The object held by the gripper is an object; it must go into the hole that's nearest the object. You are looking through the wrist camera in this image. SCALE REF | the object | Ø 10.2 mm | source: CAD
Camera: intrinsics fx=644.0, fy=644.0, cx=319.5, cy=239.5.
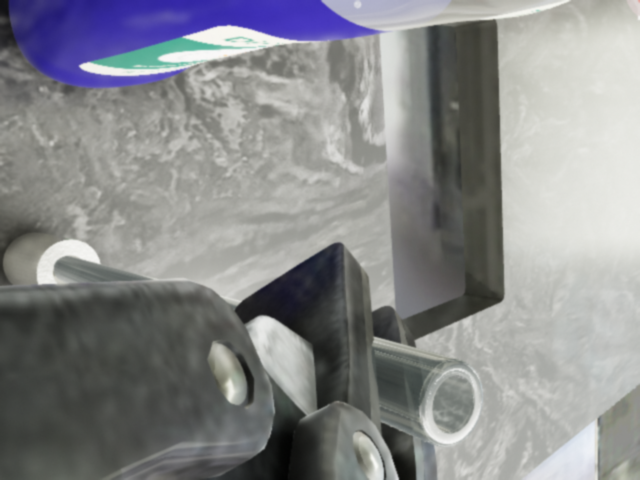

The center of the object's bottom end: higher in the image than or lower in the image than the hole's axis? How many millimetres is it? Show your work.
Leading end at (67, 268), hole at (69, 271)
Gap along the axis ≈ 4.5 mm
Pushed straight in, it lands at (62, 267)
Its miss has a component of 2.2 px up in the image
Scale that way ≈ 2.55 px/mm
Offset = 2.2 / 2.55 = 0.9 mm
=> 0.9 mm higher
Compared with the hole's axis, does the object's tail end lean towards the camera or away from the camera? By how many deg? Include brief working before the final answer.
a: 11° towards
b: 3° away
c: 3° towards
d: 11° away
If it were straight, the object would be seen about 23° from end-on
It's seen about 12° from end-on
Its tail end leans 23 - 12 = 11° towards the camera, so its leading end points away from the camera
=> a
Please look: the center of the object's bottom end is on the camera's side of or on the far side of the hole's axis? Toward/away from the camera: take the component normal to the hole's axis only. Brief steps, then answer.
Leading end at (67, 268), hole at (69, 271)
Gap along the axis ≈ 4.5 mm
Pushed straight in, it lands at (62, 267)
Its miss has a component of 8.1 px towards the camera
Scale that way ≈ 2.47 px/mm
Offset = 8.1 / 2.47 = 3.3 mm
=> camera's side
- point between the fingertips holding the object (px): (324, 320)
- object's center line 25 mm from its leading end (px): (82, 274)
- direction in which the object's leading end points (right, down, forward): [-0.54, -0.04, 0.84]
